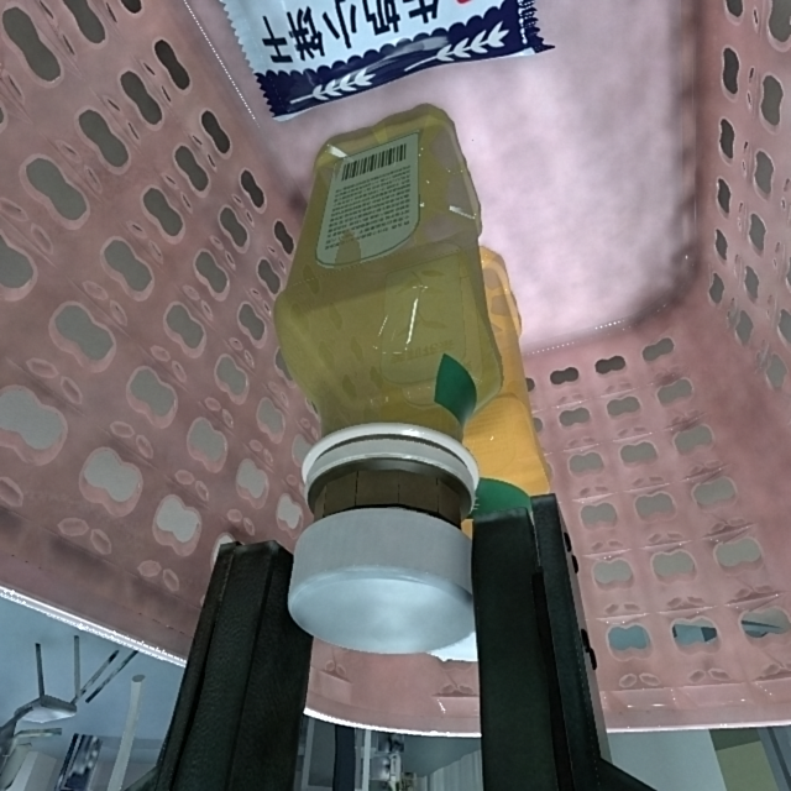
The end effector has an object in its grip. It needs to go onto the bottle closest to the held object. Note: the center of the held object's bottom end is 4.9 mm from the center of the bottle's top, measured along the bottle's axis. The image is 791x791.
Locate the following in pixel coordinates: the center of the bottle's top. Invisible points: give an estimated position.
(388, 540)
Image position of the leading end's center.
(387, 559)
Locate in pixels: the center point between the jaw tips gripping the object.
(389, 535)
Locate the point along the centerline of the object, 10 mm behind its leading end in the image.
(384, 605)
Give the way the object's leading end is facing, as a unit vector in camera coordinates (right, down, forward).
[0.05, -0.70, 0.71]
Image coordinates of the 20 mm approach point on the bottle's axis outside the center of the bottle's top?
(384, 636)
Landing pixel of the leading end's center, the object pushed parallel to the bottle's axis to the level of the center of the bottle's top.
(388, 537)
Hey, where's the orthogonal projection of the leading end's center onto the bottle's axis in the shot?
(387, 562)
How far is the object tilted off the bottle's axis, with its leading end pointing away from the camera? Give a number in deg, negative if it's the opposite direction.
+5
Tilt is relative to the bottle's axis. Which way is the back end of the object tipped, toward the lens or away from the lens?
Toward the lens
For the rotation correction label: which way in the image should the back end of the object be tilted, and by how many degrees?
Right, 2°
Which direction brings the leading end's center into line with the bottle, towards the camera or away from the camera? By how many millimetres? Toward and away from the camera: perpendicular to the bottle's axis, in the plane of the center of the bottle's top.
away, 1.7 mm
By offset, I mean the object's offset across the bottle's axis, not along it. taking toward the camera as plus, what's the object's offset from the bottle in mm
+1.7 mm
